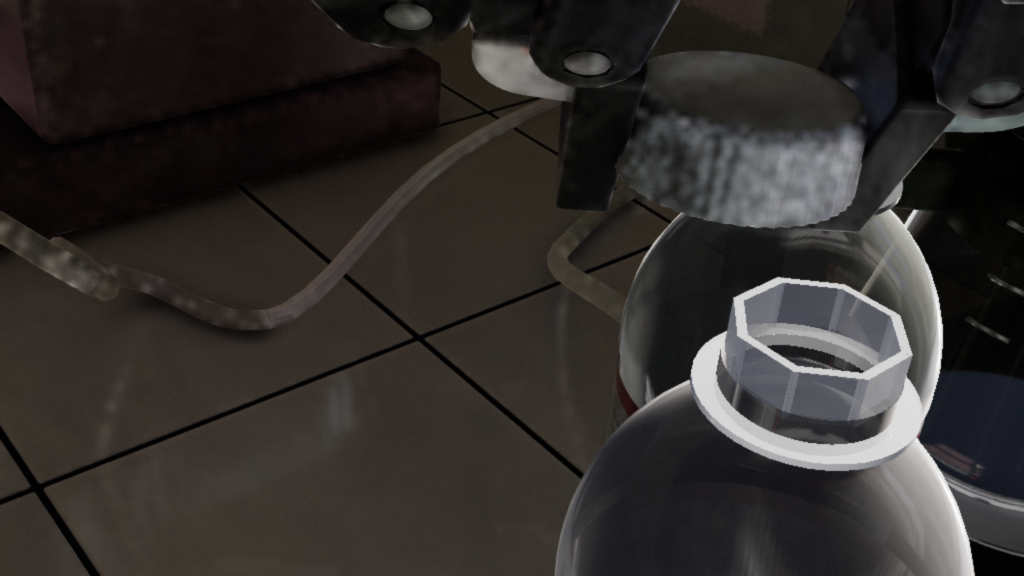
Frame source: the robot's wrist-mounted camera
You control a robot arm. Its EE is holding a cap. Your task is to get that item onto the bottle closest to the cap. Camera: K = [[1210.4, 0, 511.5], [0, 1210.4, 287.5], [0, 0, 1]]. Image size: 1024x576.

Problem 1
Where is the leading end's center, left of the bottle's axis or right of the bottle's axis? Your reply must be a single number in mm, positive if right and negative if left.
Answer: -15.0

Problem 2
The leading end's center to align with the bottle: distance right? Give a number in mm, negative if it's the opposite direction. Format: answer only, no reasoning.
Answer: 15.0

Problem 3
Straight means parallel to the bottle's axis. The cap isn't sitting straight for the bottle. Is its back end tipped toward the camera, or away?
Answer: Away

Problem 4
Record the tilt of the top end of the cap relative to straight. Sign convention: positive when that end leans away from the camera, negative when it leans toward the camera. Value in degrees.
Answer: 4°

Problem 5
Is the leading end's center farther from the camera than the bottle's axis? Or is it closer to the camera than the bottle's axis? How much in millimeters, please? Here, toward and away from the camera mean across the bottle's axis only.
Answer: closer, 4.9 mm

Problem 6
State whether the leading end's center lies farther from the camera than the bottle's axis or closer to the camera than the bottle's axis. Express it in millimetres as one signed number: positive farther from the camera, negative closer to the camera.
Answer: -4.9

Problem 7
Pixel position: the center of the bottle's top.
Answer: (820, 324)

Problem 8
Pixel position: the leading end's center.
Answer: (731, 174)

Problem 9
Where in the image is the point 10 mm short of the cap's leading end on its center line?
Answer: (746, 98)

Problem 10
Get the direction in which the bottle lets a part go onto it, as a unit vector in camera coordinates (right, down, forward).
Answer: [-0.06, 0.84, 0.55]

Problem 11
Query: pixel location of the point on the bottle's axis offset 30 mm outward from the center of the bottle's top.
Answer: (870, 122)

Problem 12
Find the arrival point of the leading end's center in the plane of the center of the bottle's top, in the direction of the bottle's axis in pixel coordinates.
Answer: (705, 320)

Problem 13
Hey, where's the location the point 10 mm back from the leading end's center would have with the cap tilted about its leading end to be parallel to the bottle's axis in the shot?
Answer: (745, 100)
